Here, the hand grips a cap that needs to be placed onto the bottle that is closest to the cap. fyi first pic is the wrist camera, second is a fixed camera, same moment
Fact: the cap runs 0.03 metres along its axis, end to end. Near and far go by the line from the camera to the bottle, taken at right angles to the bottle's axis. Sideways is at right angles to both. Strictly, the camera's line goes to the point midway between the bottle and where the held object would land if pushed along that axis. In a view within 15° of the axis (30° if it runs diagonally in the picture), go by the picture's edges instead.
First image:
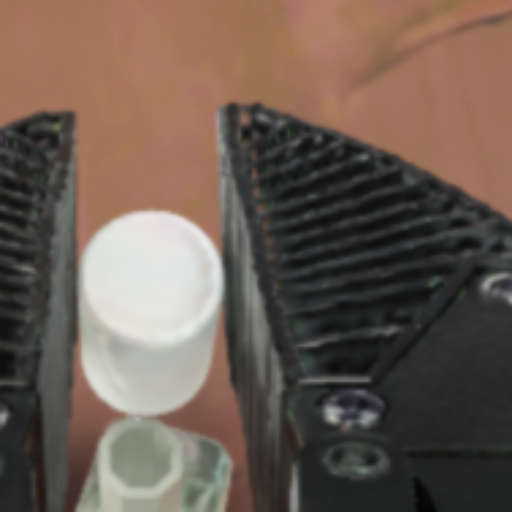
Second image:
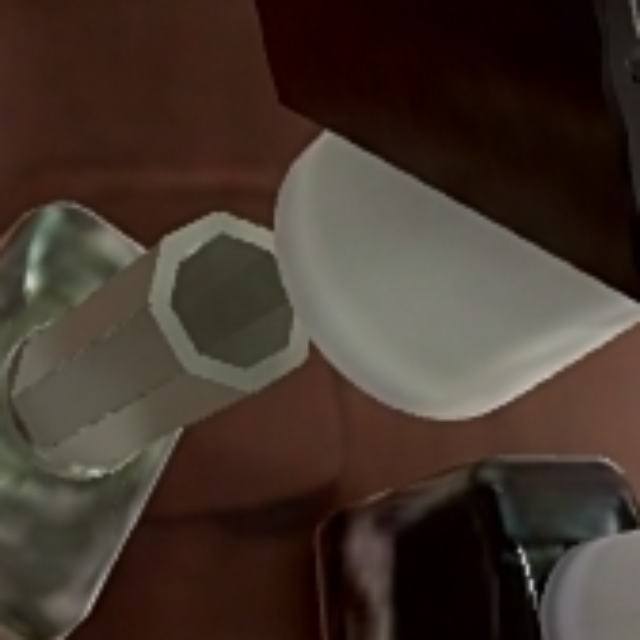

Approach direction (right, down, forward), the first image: [0.05, 0.42, 0.91]
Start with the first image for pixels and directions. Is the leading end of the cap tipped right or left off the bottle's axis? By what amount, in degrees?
Left, 1°
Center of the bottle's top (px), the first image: (140, 457)
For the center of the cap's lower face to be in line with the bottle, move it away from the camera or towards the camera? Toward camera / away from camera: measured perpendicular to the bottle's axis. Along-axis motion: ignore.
Towards
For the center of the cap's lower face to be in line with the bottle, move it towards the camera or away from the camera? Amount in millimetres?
Towards, 6 mm
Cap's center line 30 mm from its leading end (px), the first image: (151, 276)
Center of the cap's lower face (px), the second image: (416, 267)
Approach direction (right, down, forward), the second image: [-0.49, 0.33, 0.81]
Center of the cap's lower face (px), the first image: (146, 353)
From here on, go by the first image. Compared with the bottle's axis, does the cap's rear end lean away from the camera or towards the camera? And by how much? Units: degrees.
Towards, 7°
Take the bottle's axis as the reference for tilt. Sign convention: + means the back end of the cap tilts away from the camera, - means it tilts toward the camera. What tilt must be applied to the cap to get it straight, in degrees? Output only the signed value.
+7
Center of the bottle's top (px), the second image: (234, 301)
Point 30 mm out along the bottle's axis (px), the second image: (513, 127)
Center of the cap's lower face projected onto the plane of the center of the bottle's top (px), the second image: (211, 379)
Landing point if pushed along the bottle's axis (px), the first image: (145, 419)
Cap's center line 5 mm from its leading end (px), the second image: (473, 224)
